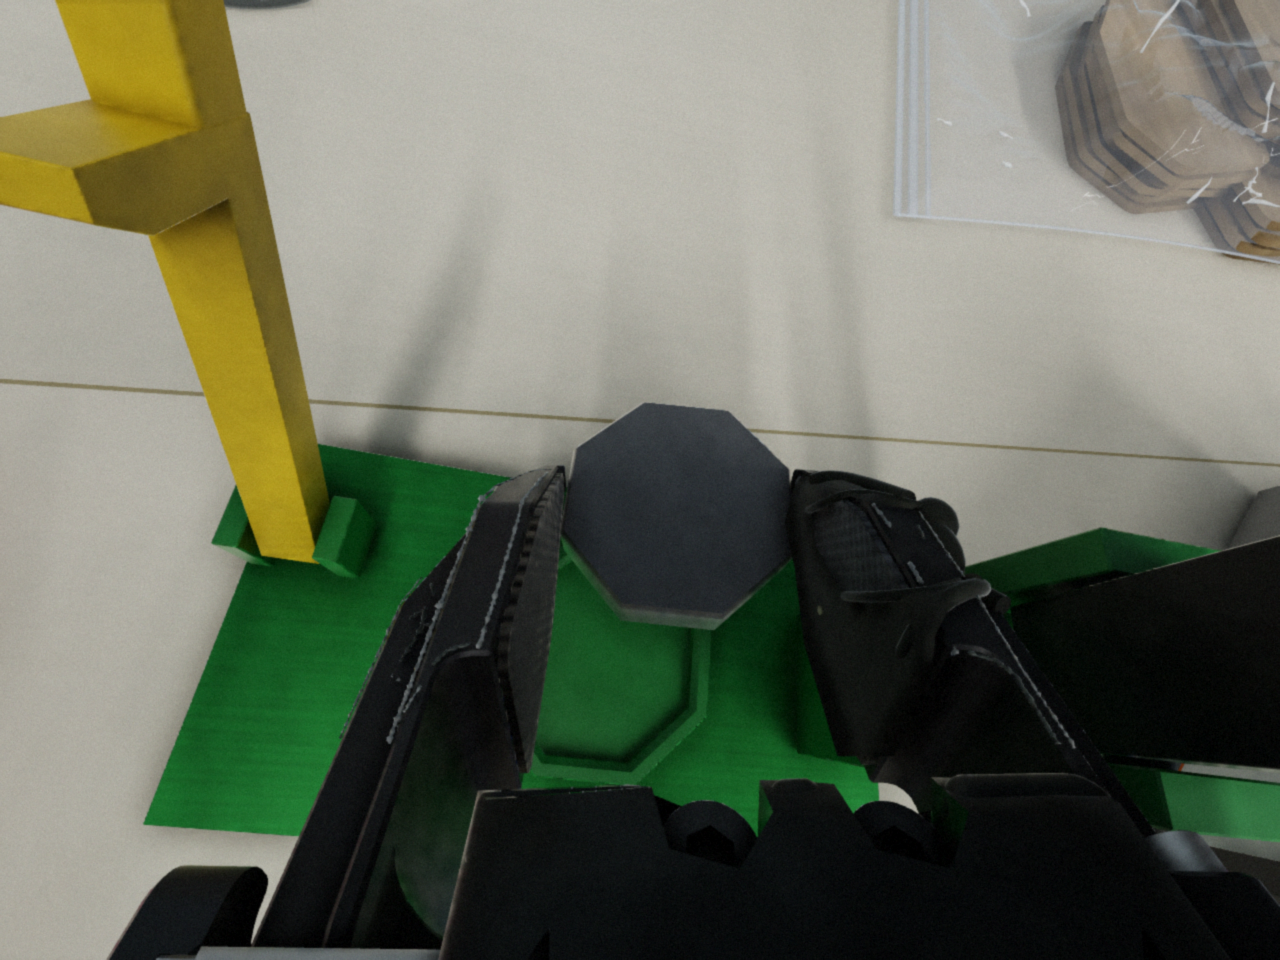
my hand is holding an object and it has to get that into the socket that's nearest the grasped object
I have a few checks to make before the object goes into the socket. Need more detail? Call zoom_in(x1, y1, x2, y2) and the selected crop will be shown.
zoom_in(230, 170, 960, 900)
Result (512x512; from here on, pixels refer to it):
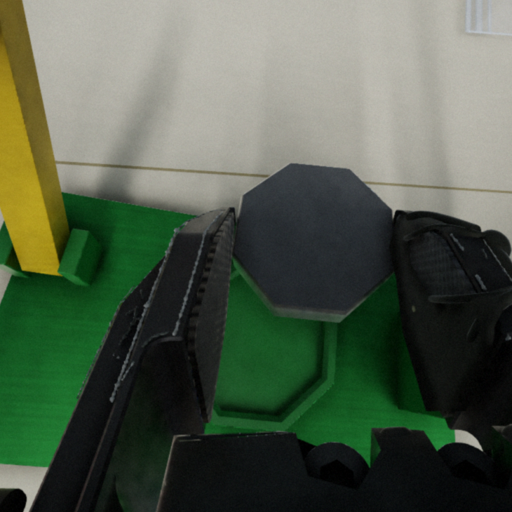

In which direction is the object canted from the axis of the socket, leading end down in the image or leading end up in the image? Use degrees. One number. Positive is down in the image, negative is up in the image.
4

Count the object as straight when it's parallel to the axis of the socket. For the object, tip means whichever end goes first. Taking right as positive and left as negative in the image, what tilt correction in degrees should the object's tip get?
-9°

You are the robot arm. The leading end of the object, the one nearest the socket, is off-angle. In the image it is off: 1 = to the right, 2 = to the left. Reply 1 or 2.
1

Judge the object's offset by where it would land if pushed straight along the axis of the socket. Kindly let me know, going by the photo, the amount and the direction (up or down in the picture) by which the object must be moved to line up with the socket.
Down, 25.2 mm
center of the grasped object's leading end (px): (311, 246)
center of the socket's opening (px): (260, 339)
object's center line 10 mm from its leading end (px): (315, 233)
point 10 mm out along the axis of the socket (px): (264, 337)

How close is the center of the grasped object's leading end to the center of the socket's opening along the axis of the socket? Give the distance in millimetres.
Hard to tell from nearly end-on: about 23 to 38 mm. A side view would help.
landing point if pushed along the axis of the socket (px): (291, 268)
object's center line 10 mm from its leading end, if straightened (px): (320, 236)
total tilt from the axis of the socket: 10°
